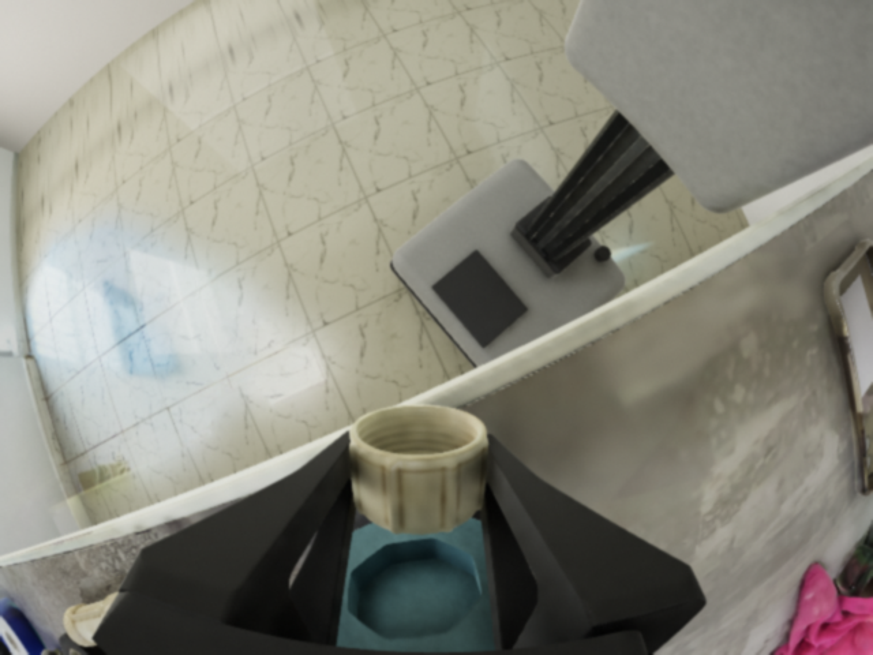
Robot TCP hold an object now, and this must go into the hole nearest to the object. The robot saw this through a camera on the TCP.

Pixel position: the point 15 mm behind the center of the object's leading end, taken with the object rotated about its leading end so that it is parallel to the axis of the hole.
(410, 461)
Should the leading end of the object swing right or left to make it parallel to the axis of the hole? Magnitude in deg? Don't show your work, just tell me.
9 degrees right
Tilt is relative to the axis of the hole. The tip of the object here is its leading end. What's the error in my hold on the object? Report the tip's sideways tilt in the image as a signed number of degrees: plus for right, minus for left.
-9°
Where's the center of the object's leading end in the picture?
(419, 501)
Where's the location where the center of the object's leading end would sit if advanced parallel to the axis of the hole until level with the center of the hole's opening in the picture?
(430, 553)
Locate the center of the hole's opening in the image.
(412, 584)
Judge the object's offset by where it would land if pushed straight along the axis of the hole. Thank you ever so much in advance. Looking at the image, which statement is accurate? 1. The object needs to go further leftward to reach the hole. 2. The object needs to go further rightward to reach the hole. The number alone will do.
1
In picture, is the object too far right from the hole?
Yes
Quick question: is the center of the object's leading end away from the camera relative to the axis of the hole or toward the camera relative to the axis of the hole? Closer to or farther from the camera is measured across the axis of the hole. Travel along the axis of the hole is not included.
away
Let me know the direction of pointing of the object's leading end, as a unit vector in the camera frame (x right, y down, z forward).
[0.00, 0.99, 0.15]
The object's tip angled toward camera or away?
toward
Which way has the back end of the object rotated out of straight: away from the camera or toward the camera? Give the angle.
Away from the camera, 4°
